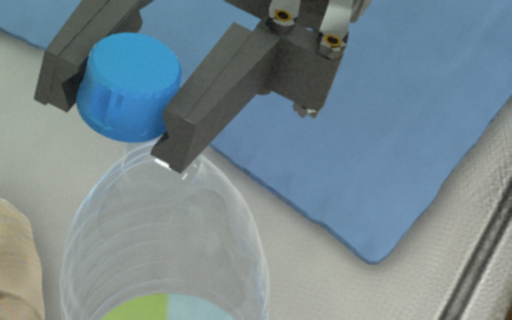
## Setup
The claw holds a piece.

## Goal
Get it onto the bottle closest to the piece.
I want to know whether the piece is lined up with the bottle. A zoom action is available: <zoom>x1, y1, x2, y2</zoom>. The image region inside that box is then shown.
<zoom>0, 10, 260, 270</zoom>
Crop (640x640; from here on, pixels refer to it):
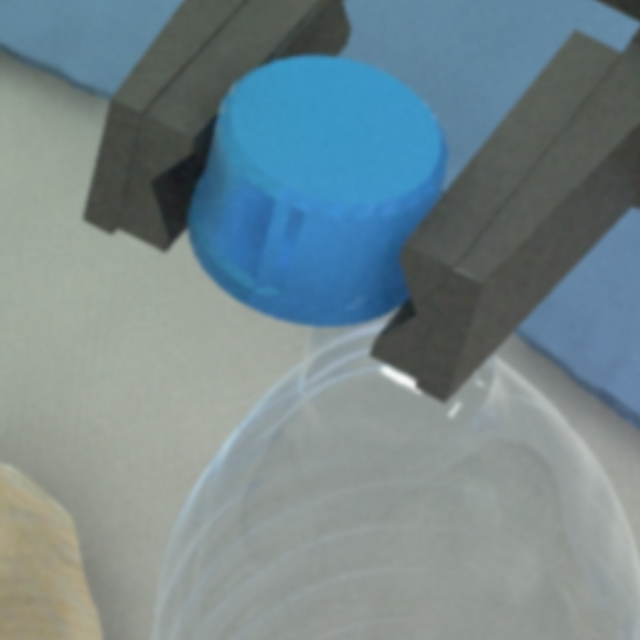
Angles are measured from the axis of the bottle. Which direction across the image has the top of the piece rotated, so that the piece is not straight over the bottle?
Right
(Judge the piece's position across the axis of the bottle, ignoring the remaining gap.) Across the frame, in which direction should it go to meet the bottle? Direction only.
right
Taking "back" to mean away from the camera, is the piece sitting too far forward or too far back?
too far back
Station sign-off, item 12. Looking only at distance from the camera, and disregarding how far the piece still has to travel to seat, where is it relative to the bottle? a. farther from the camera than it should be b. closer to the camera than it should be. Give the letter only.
a
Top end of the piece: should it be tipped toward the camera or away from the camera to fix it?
toward
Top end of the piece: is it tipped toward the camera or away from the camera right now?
away
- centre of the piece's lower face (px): (307, 239)
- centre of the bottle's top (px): (398, 359)
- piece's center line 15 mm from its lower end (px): (328, 160)
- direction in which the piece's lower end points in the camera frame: [-0.23, 0.69, 0.69]
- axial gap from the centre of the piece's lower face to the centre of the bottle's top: 8.5 mm
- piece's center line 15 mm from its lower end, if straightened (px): (304, 181)
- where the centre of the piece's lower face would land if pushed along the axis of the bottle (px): (309, 271)
